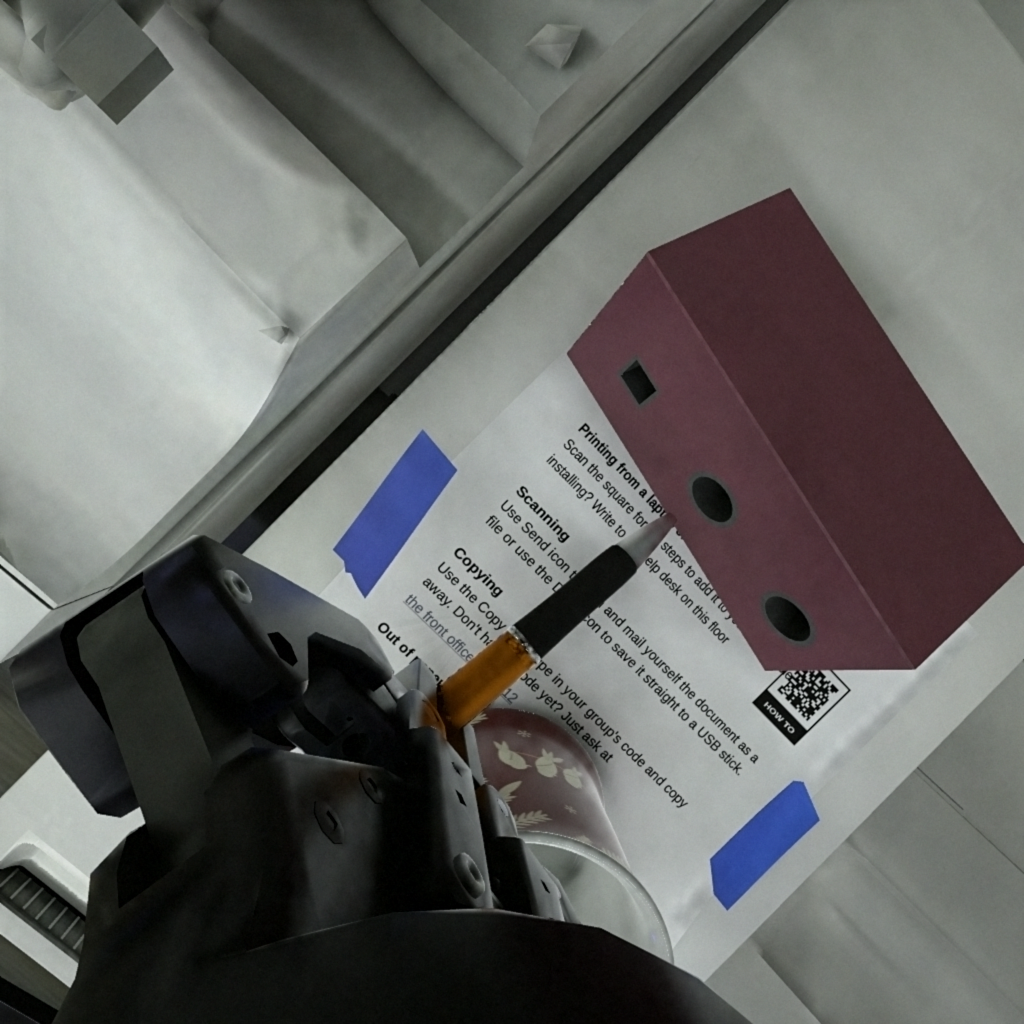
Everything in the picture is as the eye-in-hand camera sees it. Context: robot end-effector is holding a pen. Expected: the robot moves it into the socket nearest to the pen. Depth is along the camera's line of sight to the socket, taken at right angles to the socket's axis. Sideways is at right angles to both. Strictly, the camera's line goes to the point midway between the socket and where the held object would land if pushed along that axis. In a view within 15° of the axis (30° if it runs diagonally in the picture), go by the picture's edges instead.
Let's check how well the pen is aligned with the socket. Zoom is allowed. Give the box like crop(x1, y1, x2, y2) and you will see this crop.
crop(560, 420, 750, 610)
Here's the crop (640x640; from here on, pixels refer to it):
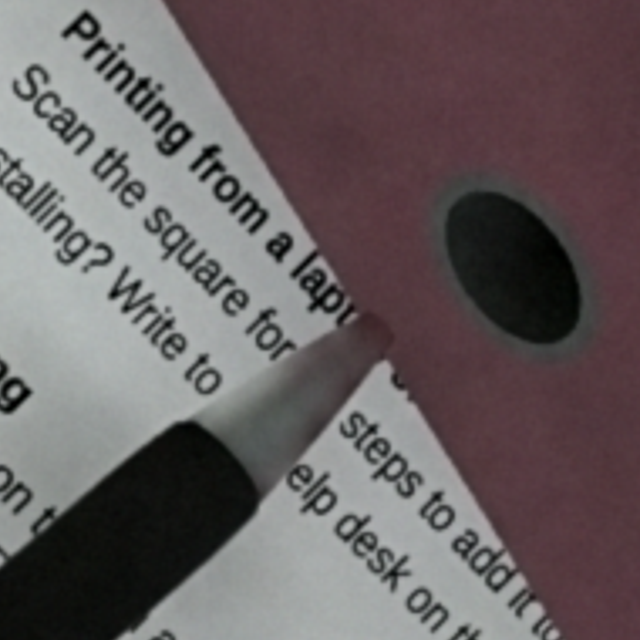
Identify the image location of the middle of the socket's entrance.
(511, 268)
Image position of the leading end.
(379, 326)
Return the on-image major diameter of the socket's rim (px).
176 px
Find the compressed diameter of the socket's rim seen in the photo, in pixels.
106 px
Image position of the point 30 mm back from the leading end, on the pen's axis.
(113, 554)
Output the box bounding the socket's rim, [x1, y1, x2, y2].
[445, 191, 581, 344]
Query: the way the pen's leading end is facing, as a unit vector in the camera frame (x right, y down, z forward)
[0.77, -0.62, 0.18]
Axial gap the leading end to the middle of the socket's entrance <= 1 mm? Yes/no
no
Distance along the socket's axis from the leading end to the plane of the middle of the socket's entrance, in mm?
15 mm
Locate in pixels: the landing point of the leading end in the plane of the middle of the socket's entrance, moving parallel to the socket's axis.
(500, 247)
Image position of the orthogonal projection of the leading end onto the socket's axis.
(391, 348)
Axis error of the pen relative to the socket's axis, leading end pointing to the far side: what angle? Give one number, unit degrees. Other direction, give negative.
-12
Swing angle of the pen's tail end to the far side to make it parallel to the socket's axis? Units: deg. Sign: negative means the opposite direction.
-12
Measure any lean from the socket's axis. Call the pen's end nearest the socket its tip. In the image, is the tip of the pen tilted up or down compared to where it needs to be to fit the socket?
up
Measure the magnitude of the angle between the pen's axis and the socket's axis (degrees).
13°
